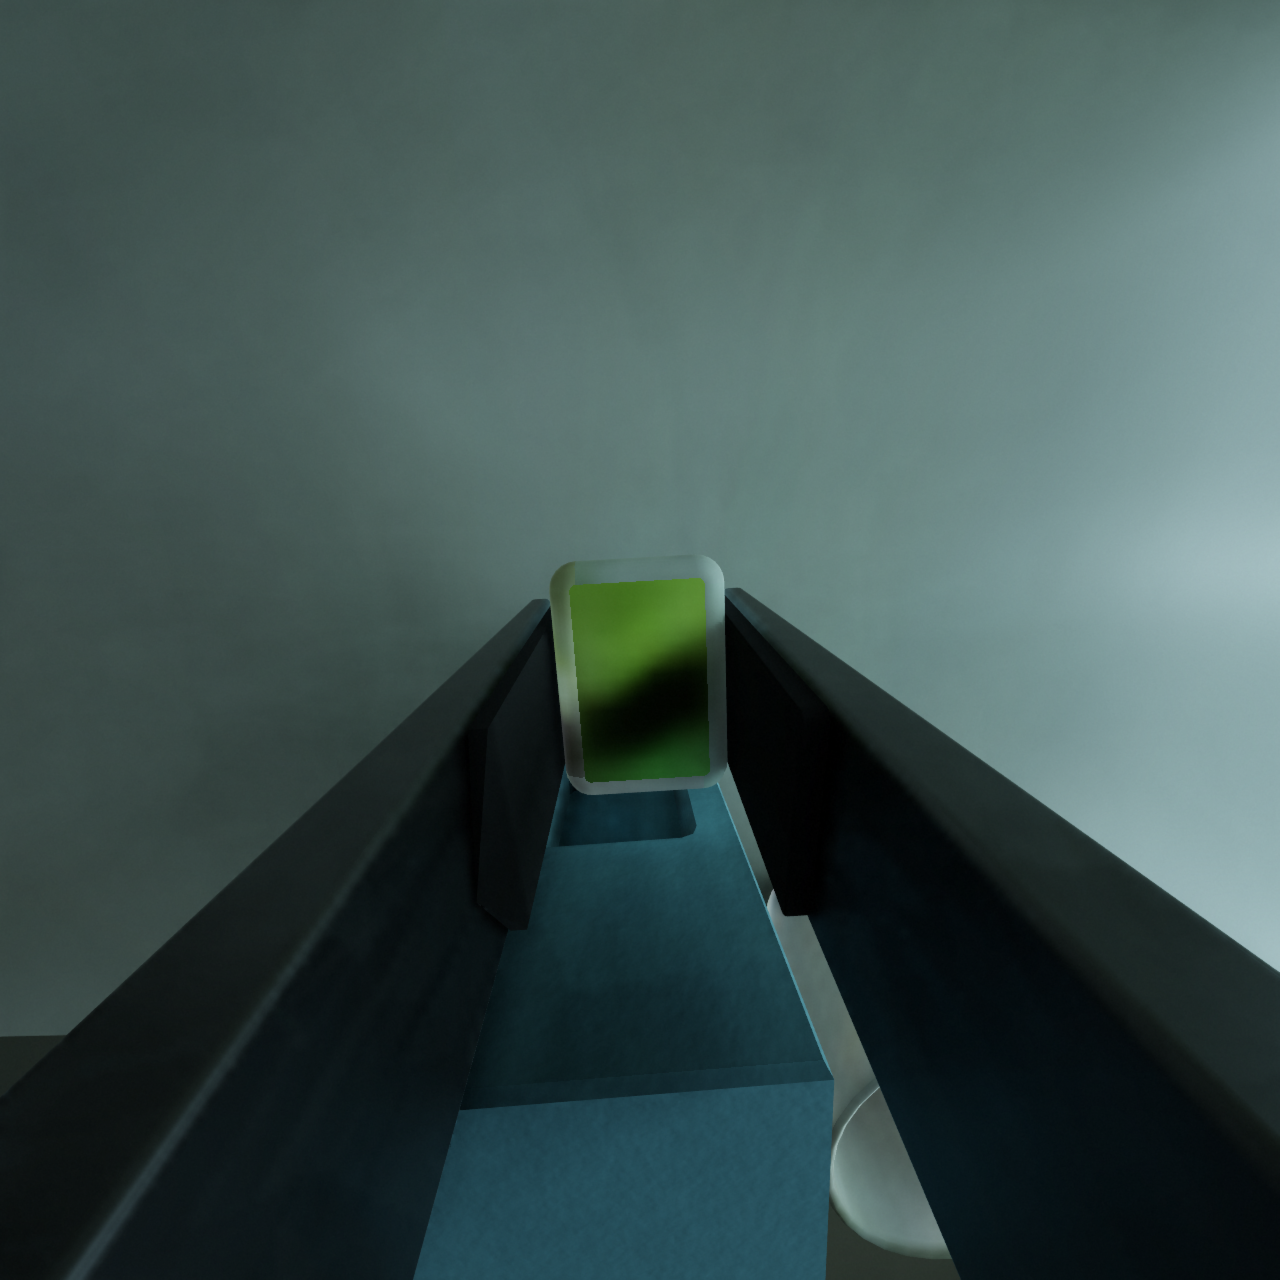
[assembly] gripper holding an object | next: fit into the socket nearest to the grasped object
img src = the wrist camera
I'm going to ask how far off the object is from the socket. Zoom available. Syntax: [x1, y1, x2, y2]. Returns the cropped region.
[430, 490, 980, 1040]
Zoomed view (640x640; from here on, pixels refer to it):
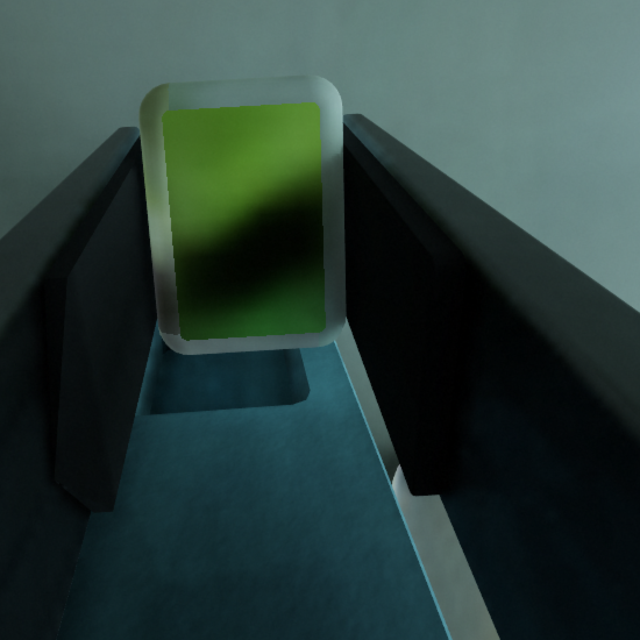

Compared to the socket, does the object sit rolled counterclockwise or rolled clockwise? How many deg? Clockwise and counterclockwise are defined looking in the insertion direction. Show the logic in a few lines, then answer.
Across its leading end, its midline runs from [185, 287] to [312, 280]
Matched to the socket, that would run from [185, 288] to [312, 279]
So it's rolled about 0°
=> 0°

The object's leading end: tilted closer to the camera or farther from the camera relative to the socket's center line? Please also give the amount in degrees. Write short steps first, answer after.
Leading end at [249, 284]
30 mm back along its center line: [241, 146]
If it were straight, that would be at [240, 146]
The difference has a component of 0.5 px farther from the camera
At about 0.77 px/mm, that's 0.5 / 0.77 = 0.6 mm
Its back end leans asin(0.6 / 30) = 1° that way, so its leading end points closer to the camera
=> 1° closer

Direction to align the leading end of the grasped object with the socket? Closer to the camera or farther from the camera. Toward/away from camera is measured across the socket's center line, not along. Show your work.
Leading end at [249, 284], socket at [213, 317]
Gap along the axis ≈ 9.8 mm
Pushed straight in, it lands at [251, 325]
Its miss has a component of 11.4 px closer to the camera
Scale that way ≈ 2.18 px/mm
Offset = 11.4 / 2.18 = 5.2 mm
=> farther

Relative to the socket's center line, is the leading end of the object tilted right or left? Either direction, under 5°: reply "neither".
neither

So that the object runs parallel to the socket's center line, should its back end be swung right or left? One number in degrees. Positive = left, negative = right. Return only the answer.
0
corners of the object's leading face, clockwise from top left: [195, 244], [296, 238], [341, 351], [167, 362]
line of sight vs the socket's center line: 62°
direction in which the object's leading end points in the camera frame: [0.06, 0.98, 0.18]
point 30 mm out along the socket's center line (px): [203, 190]
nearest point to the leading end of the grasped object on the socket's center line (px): [210, 277]
